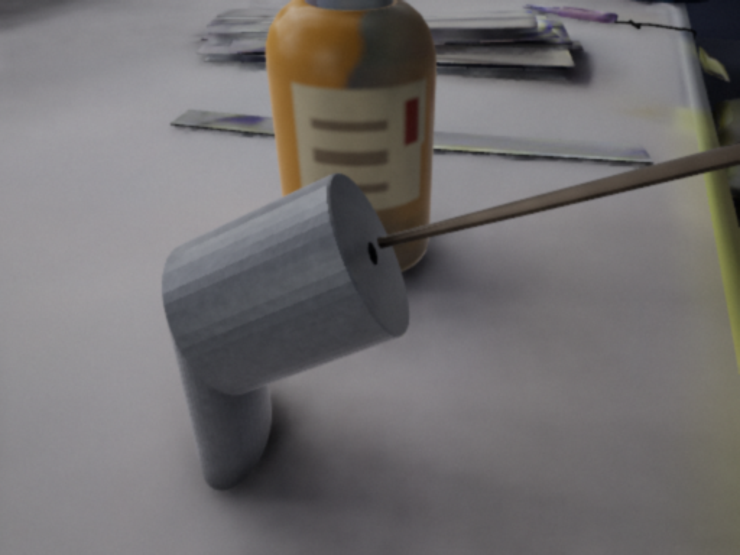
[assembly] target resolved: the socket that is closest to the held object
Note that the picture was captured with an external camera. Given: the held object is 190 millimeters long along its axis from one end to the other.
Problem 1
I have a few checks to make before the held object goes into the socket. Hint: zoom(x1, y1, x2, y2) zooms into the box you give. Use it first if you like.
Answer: zoom(340, 150, 500, 310)
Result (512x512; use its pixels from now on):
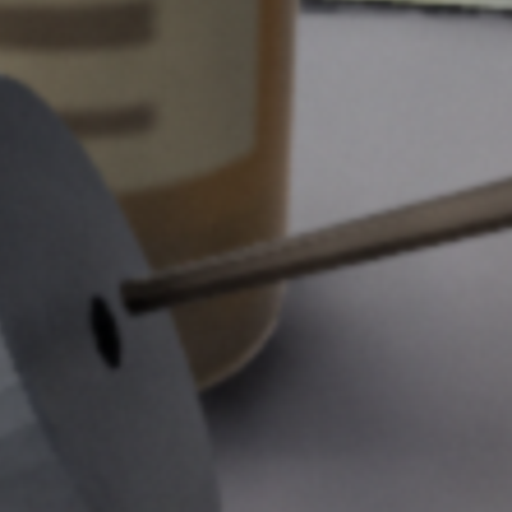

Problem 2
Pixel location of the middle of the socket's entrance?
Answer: (105, 332)

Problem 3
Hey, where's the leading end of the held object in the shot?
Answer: (126, 299)

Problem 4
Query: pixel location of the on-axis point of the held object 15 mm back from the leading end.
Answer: (304, 254)

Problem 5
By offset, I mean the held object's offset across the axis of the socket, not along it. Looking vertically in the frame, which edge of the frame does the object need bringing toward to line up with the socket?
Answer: The bottom edge

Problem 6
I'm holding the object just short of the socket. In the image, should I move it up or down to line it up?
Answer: down

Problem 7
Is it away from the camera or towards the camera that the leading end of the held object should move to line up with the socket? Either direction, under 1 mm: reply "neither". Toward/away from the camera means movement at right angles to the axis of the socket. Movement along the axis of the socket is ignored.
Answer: Towards

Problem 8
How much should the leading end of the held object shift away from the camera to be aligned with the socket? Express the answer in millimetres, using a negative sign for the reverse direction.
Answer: -2.0

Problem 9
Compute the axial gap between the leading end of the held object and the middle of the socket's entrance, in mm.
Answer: 2.1 mm

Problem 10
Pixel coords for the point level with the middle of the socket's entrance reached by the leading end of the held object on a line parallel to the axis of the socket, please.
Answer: (103, 308)

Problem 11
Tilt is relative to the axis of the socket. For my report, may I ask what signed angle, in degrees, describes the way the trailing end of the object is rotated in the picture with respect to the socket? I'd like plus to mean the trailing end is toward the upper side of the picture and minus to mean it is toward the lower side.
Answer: -8°

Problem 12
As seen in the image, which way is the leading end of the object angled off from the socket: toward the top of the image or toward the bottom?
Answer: top

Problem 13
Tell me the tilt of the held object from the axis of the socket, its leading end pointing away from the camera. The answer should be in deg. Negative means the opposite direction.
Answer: +5
